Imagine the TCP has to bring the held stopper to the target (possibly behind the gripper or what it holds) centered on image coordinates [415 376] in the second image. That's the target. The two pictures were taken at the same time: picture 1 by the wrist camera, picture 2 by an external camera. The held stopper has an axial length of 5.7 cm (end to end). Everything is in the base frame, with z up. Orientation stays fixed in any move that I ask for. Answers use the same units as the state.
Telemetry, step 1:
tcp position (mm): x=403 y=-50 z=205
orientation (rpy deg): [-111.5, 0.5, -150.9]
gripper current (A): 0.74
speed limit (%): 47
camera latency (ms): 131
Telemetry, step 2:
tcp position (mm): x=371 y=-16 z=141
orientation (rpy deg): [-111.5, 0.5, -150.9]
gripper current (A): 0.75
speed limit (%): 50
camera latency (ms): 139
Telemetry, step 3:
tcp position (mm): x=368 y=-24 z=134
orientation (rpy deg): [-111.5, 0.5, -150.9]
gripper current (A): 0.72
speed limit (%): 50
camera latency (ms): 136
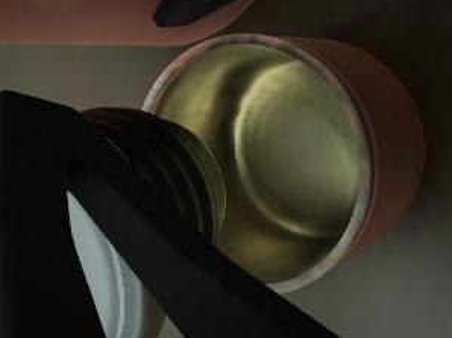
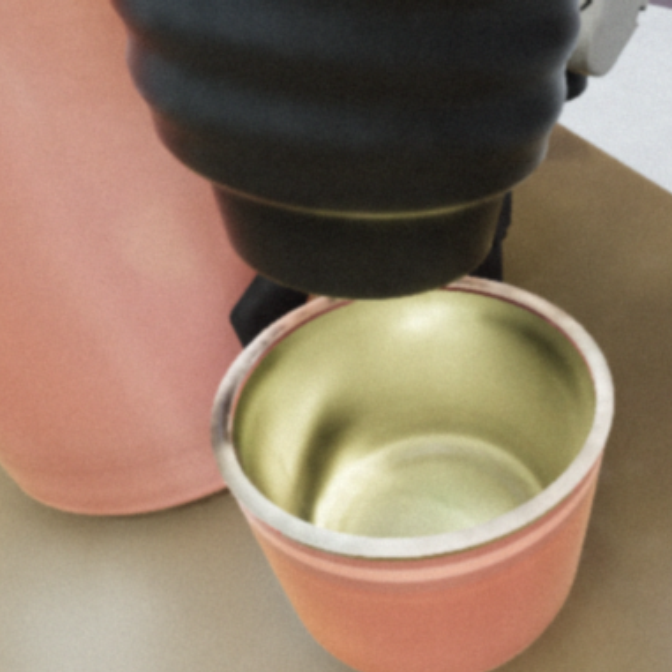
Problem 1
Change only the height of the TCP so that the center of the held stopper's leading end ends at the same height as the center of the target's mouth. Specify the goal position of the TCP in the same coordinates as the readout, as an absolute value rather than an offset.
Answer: x=368 y=-24 z=105
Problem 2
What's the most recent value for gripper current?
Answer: 0.72 A
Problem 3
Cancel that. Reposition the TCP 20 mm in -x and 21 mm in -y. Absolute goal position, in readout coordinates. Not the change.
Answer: x=348 y=-45 z=134
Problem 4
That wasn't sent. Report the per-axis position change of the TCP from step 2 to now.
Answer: x=-3 y=-8 z=-7
